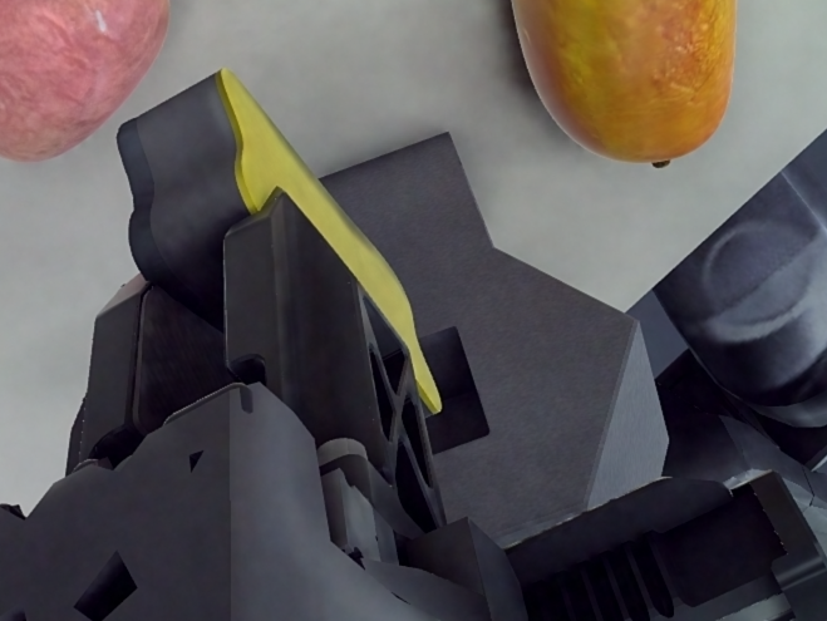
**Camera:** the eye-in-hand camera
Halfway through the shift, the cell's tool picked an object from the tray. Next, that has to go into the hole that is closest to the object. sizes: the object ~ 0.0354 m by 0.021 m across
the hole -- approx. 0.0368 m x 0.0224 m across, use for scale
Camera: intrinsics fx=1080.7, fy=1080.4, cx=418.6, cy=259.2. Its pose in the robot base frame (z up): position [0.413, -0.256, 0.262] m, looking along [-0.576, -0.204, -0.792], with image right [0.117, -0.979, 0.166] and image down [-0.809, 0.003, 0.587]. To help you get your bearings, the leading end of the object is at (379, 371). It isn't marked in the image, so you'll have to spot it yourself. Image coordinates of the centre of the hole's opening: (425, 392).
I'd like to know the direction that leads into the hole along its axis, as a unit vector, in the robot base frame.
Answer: [-0.91, -0.42, 0.00]
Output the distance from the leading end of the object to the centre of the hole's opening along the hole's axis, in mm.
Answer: 28.3 mm
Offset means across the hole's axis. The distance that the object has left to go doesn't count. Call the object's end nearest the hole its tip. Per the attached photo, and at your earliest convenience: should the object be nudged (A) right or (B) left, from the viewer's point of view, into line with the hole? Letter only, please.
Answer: A
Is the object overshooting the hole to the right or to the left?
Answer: left
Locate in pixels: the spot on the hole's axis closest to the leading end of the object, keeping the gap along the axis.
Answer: (384, 302)
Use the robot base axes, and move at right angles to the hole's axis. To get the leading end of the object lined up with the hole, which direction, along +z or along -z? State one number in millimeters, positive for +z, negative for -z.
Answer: -19.2
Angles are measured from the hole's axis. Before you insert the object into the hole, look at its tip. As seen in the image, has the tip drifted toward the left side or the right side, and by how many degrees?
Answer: The right side, 11 degrees
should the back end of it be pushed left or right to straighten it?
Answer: right
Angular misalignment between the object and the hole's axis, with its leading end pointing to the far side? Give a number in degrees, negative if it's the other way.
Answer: 11
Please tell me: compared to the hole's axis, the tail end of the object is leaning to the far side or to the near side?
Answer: near side
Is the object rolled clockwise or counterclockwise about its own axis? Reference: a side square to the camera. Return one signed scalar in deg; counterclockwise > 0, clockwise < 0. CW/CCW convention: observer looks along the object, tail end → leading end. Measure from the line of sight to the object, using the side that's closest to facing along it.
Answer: -21
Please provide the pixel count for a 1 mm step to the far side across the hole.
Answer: 3.1
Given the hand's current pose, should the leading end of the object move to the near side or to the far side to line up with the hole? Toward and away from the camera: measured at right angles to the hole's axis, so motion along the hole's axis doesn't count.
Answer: far side
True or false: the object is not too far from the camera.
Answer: True
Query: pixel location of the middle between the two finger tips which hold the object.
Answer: (239, 209)
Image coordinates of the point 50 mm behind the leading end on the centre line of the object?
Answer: (244, 228)
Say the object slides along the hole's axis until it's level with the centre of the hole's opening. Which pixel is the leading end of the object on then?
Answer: (422, 461)
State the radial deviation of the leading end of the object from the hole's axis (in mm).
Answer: 19.6 mm
